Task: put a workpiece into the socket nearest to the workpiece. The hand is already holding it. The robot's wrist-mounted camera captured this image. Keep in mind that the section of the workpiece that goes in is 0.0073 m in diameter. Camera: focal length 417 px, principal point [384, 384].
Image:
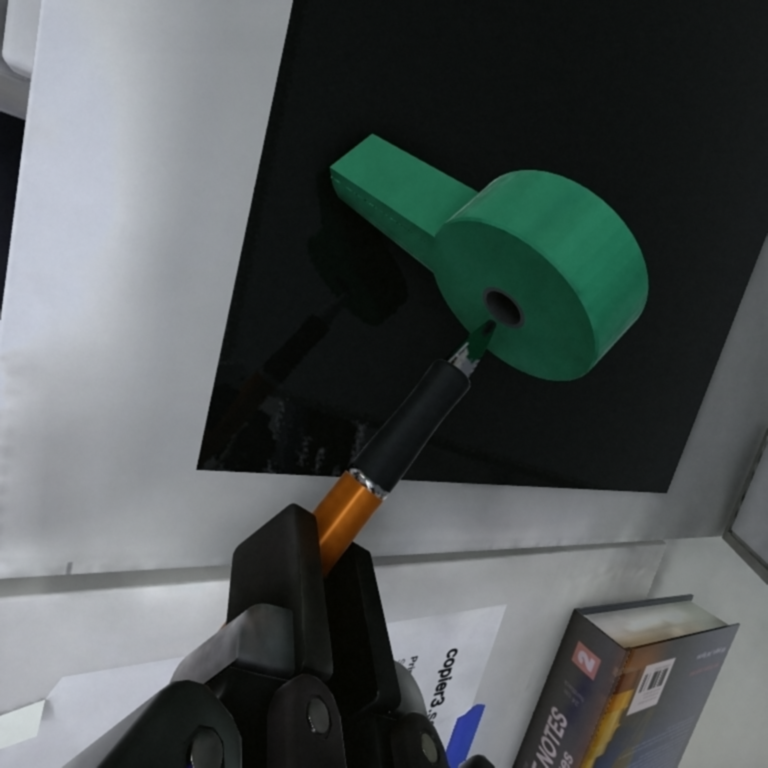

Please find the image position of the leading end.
[492, 322]
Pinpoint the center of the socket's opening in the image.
[502, 308]
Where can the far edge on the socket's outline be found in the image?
[495, 315]
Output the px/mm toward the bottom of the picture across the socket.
3.8
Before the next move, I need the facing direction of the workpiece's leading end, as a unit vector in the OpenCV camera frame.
[0.62, -0.76, 0.17]
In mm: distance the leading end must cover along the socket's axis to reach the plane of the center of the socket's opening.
2.4 mm
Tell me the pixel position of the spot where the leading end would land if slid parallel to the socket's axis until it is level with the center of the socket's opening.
[498, 316]
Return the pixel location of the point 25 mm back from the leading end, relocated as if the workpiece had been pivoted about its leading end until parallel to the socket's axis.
[429, 384]
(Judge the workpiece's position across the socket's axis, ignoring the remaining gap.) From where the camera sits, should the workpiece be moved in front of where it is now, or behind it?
in front
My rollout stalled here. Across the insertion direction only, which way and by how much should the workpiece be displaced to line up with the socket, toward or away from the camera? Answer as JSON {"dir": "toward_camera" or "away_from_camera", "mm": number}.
{"dir": "toward_camera", "mm": 5.0}
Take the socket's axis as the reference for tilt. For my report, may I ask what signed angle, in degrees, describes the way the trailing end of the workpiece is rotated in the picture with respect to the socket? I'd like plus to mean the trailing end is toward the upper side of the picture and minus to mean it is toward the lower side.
-7°
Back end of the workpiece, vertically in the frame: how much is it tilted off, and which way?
7°, down
